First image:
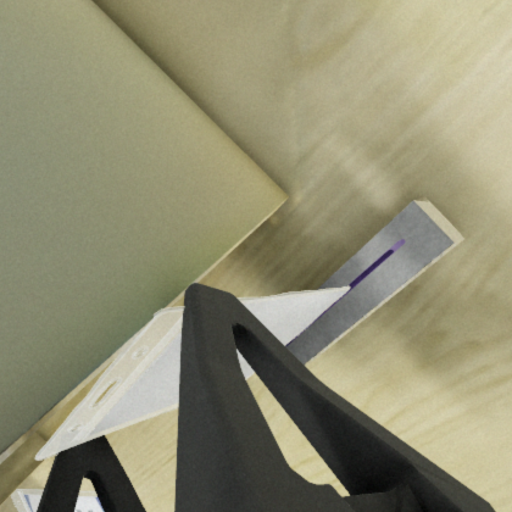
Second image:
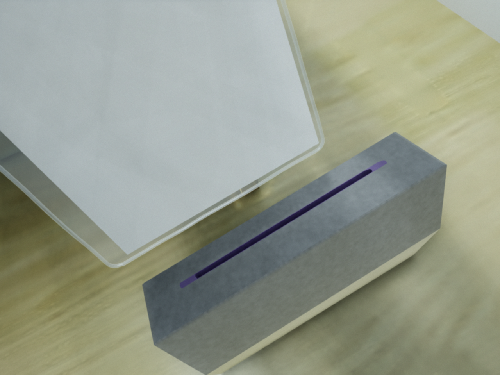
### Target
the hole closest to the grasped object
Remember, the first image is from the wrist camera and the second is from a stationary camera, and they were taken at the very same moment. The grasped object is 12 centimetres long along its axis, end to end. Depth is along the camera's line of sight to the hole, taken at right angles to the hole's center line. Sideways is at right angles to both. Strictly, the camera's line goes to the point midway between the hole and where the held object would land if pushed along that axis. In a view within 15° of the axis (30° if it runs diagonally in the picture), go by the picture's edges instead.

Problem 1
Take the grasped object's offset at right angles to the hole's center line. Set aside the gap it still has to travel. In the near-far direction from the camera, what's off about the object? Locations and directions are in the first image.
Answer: It's too far from the camera.

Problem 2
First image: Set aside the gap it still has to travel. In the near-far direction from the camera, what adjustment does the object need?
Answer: Move it nearer the camera.

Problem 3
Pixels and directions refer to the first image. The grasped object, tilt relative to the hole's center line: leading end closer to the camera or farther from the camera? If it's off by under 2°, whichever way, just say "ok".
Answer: ok

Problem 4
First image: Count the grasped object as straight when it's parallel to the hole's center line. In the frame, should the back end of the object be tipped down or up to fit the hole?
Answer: down

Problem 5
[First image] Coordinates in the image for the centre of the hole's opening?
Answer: [331, 303]

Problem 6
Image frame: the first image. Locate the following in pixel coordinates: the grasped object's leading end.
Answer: [292, 338]

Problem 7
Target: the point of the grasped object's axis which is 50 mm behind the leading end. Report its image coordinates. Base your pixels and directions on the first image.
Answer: [232, 356]

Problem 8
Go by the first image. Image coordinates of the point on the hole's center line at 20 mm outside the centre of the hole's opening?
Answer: [316, 310]

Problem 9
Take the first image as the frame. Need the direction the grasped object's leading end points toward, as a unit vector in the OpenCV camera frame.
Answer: [0.60, -0.14, 0.78]

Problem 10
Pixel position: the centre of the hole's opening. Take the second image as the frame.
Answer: [284, 222]

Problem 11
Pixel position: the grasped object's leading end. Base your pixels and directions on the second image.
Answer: [223, 207]

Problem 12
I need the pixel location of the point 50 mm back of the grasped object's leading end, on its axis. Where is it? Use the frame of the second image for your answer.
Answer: [126, 53]

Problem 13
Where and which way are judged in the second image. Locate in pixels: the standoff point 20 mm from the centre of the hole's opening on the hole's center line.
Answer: [268, 187]

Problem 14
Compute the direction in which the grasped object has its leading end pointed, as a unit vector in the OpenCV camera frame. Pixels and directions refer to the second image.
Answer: [0.37, 0.70, 0.62]

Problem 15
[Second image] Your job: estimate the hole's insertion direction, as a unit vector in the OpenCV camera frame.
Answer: [0.34, 0.64, 0.69]

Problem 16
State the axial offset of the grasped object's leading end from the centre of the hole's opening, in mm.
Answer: 25.8 mm

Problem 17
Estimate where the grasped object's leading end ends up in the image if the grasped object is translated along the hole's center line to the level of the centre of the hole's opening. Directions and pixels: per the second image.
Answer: [251, 250]

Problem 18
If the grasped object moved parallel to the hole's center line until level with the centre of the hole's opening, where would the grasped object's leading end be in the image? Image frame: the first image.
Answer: [313, 327]
